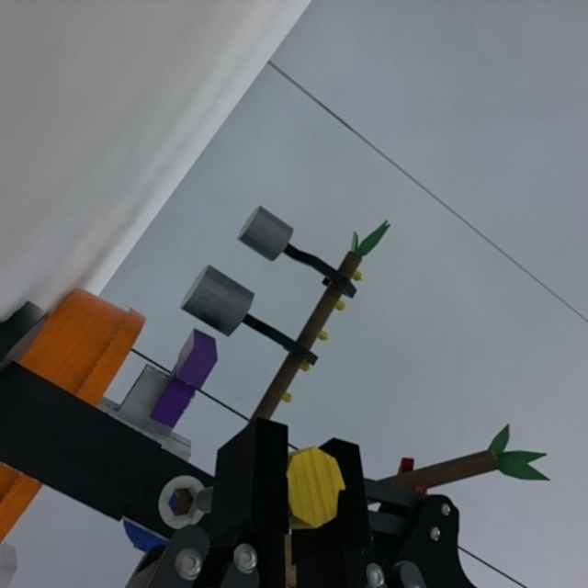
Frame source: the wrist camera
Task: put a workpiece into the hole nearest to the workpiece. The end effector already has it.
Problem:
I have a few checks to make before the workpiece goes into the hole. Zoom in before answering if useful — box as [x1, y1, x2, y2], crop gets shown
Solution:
[120, 450, 220, 550]
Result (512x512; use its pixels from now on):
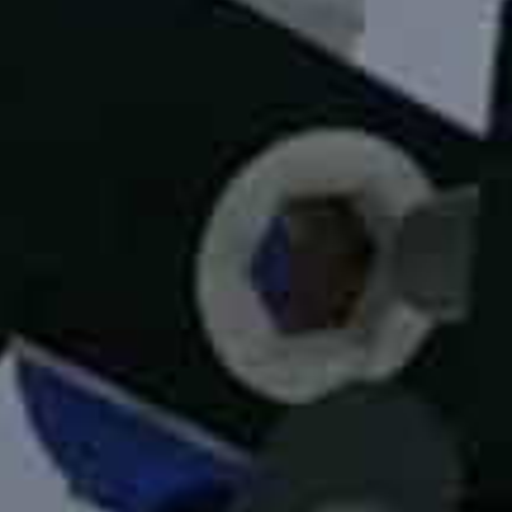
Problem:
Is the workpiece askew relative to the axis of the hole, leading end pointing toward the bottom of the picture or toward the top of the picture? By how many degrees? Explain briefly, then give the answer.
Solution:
Leading end at [412, 260]
10 mm back along its center line: [491, 249]
If it were straight, that would be at [477, 268]
The difference has a component of 20.3 px toward the top of the picture
At about 21.08 px/mm, that's 20.3 / 21.08 = 1.0 mm
Its tail end leans asin(1.0 / 10) = 6° that way, so its leading end points toward the bottom of the picture
So: down, 6°
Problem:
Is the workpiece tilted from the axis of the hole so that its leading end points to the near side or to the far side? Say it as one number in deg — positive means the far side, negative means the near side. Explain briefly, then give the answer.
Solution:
Leading end at [412, 260]
10 mm back along its center line: [491, 249]
If it were straight, that would be at [477, 268]
The difference has a component of 10.2 px to the far side
At about 18.35 px/mm, that's 10.2 / 18.35 = 0.6 mm
Its tail end leans asin(0.6 / 10) = 3° that way, so its leading end points to the near side
So: -3
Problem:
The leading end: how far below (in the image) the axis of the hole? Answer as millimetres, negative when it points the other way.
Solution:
-0.8
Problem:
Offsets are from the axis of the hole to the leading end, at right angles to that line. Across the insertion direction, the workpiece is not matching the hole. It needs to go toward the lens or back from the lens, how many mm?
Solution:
Toward the lens, 3.1 mm.
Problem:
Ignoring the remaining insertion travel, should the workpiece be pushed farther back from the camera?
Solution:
No.
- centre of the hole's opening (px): [326, 264]
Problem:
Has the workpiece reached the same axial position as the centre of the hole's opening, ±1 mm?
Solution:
no
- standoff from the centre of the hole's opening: 4.9 mm
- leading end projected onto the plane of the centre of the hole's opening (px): [382, 256]
